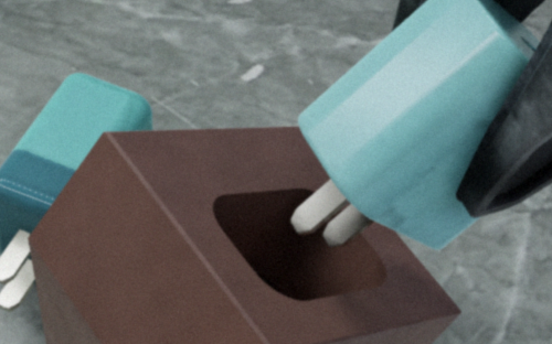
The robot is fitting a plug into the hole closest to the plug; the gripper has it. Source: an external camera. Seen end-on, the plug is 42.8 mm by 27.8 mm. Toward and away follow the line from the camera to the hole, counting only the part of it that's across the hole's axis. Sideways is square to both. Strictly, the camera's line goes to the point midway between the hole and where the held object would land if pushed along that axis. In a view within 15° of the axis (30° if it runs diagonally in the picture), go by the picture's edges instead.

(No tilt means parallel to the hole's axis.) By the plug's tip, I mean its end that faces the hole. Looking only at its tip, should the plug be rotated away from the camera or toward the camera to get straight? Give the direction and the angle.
Away from the camera, 11°
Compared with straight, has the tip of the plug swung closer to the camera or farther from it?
closer
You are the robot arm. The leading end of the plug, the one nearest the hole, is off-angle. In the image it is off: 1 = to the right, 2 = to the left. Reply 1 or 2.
2
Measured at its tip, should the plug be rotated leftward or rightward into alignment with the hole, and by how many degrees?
Rightward, 9°
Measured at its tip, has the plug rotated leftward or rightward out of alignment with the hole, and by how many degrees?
Leftward, 9°
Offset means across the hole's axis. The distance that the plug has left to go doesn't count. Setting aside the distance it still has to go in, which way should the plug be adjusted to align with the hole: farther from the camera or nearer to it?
Farther
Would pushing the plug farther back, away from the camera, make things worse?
No
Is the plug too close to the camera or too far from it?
Too close
